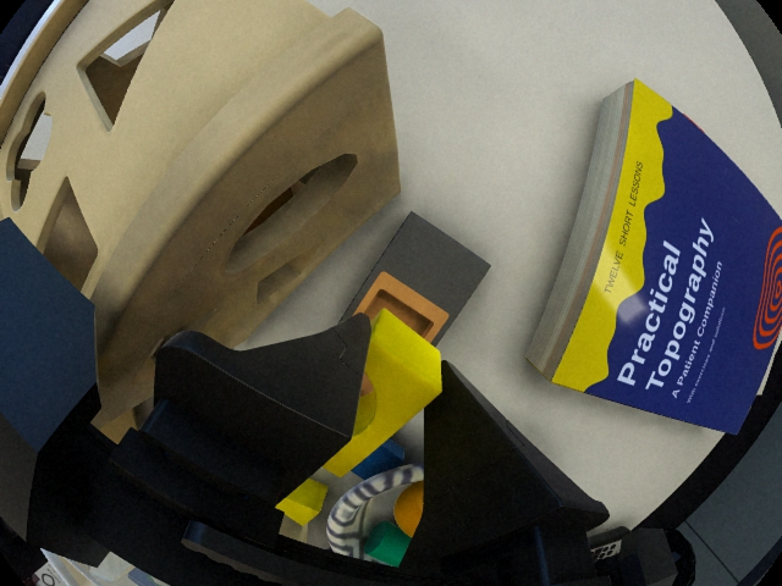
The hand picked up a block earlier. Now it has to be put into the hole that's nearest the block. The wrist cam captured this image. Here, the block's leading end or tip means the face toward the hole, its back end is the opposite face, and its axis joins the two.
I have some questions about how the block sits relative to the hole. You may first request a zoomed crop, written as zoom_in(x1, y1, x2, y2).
zoom_in(240, 220, 510, 490)
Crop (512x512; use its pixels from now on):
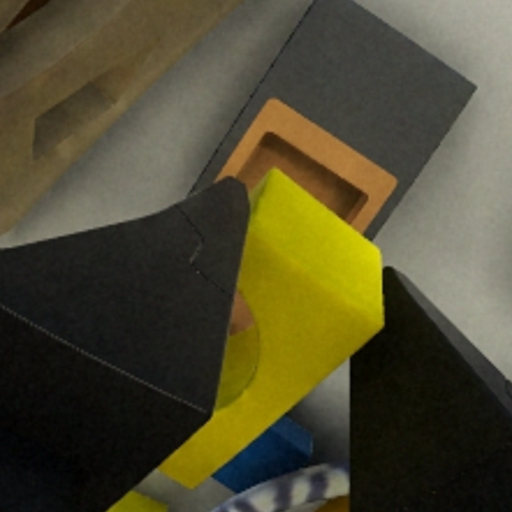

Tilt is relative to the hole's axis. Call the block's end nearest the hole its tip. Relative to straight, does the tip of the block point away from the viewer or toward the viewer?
toward

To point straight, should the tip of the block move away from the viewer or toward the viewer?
away

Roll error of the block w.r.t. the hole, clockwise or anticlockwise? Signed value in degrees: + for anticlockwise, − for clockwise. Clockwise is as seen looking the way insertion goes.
-6

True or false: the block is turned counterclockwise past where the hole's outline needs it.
False
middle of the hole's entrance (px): [254, 257]
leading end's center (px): [241, 301]
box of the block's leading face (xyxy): [120, 163, 382, 408]
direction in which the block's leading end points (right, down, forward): [0.09, -0.28, 0.96]
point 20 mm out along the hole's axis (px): [246, 284]
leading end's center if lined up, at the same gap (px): [240, 301]
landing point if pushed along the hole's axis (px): [255, 257]
